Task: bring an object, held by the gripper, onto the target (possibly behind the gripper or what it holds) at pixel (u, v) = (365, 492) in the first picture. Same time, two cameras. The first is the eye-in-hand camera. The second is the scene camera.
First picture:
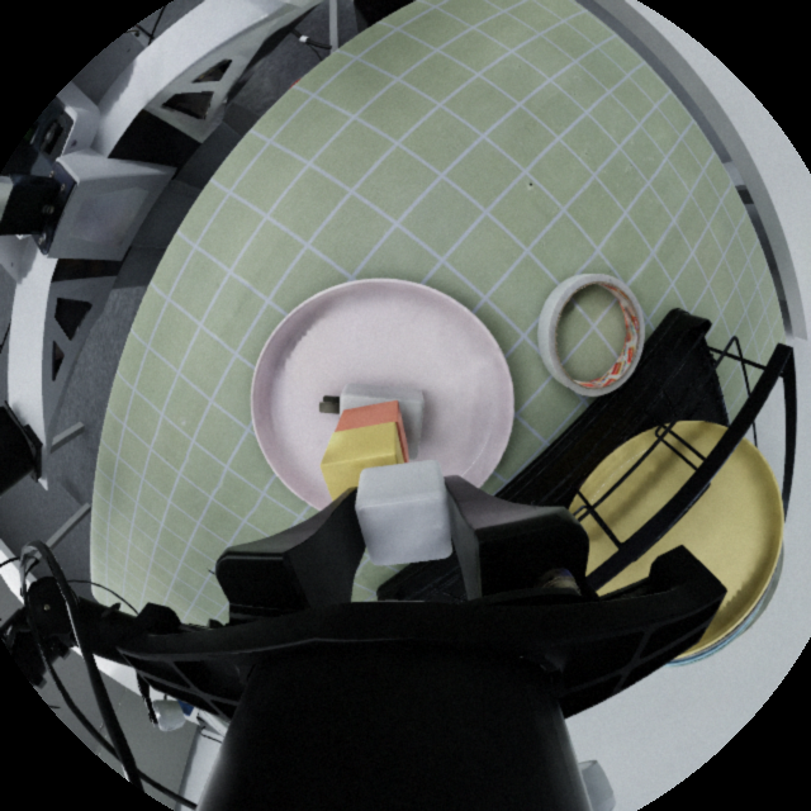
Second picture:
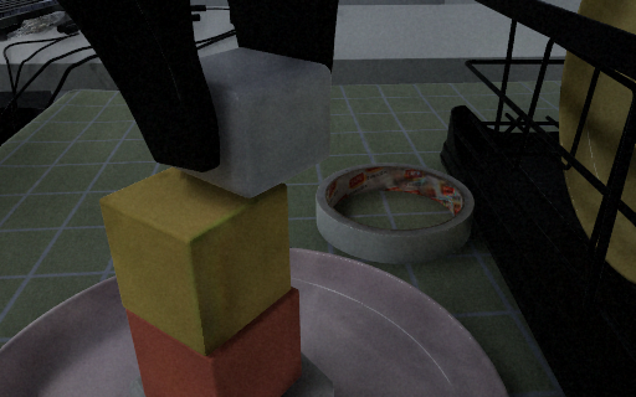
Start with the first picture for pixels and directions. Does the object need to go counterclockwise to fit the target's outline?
Yes
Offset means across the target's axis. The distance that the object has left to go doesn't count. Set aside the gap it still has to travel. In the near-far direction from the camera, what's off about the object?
It's too near the camera.
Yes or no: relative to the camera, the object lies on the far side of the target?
No
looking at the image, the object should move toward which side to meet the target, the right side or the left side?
the left side
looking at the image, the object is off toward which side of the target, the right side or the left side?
the right side
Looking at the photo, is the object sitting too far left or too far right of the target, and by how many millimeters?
Too far right, 17.2 mm
